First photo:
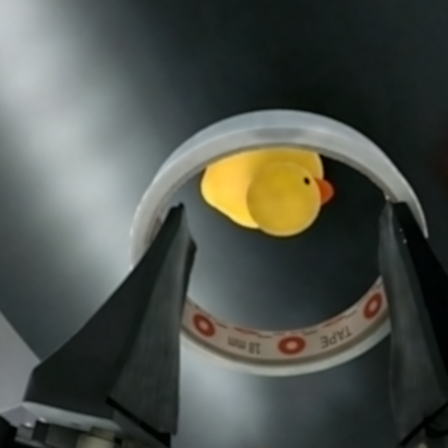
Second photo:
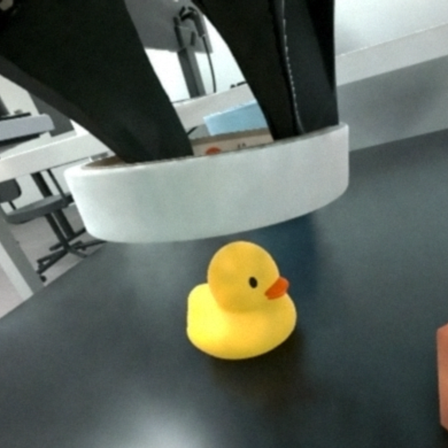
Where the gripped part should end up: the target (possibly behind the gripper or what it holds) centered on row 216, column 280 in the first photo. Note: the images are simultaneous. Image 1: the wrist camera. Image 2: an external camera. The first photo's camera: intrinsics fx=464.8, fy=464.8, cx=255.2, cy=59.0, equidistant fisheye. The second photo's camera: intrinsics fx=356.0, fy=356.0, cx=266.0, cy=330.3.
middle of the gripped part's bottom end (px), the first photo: [278, 242]
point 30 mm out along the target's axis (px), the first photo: [275, 266]
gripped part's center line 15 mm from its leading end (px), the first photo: [279, 266]
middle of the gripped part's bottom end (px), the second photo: [219, 199]
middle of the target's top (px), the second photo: [233, 246]
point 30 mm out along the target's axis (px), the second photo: [206, 162]
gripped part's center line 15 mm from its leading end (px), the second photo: [210, 153]
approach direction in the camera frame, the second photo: [0.25, 0.80, 0.54]
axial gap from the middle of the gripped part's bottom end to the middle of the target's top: 17.5 mm
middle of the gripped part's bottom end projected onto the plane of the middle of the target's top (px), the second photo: [234, 246]
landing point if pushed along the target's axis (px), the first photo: [280, 215]
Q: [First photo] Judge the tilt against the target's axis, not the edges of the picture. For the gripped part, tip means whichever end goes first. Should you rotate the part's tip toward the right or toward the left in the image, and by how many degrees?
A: Toward the right, 4°
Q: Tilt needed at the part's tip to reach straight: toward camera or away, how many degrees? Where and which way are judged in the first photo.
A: Toward, 5°
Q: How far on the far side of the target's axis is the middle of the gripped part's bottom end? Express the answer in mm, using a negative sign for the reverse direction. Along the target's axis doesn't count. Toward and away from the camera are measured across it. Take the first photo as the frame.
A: -0.6
